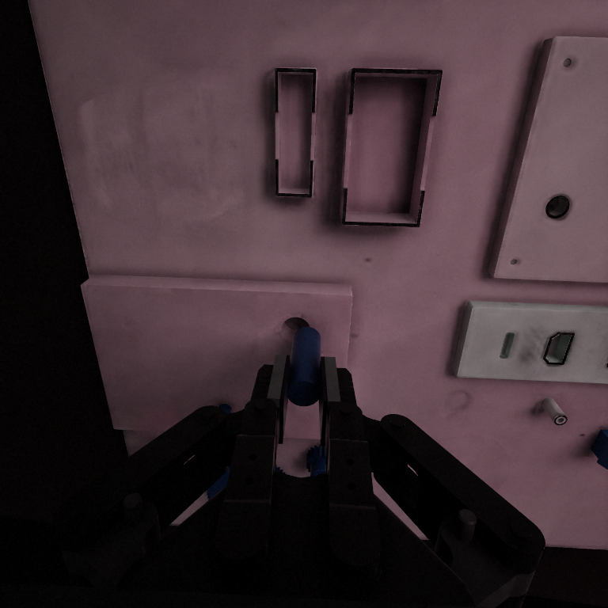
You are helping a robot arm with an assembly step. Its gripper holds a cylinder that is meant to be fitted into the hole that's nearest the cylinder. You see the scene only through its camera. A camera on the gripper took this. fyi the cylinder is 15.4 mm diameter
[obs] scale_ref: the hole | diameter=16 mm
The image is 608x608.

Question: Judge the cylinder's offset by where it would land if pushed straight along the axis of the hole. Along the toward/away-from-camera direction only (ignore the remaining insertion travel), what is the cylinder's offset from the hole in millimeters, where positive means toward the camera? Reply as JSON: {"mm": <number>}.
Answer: {"mm": -1.4}

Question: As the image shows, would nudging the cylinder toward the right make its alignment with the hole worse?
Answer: Yes

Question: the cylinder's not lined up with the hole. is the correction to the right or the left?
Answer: to the left
